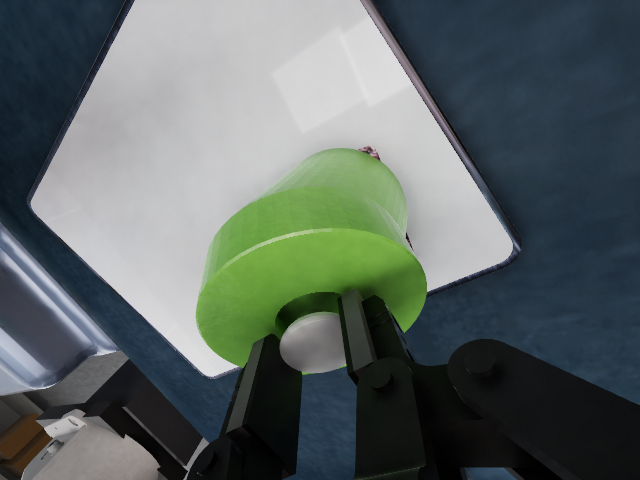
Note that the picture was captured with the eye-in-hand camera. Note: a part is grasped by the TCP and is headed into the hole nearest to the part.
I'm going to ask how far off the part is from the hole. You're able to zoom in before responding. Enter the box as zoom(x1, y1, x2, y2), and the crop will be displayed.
zoom(240, 230, 410, 400)
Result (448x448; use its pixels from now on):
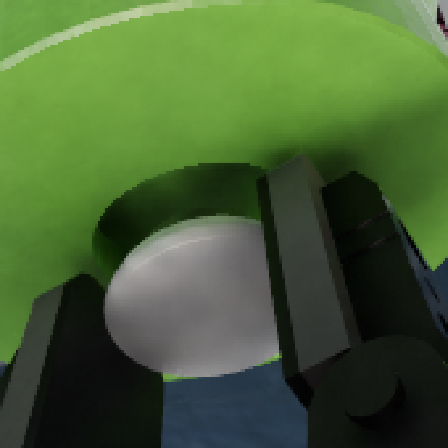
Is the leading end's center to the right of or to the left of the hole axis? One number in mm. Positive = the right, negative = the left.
0
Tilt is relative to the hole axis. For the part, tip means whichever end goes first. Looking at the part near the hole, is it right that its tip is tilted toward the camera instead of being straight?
No
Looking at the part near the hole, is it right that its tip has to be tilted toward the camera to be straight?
Yes
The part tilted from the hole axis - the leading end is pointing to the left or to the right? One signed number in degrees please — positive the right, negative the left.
1
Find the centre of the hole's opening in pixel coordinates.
(203, 235)
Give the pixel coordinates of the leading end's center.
(205, 257)
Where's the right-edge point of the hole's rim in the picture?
(310, 215)
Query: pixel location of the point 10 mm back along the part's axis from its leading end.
(215, 316)
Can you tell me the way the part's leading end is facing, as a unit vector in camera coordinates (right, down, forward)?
[-0.13, -0.51, 0.85]
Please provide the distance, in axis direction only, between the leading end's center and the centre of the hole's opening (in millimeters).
4 mm
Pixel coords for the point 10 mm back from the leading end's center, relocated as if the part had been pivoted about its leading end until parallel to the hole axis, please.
(217, 322)
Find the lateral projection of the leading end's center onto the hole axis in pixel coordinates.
(207, 257)
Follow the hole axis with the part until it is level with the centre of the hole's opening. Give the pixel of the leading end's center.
(201, 235)
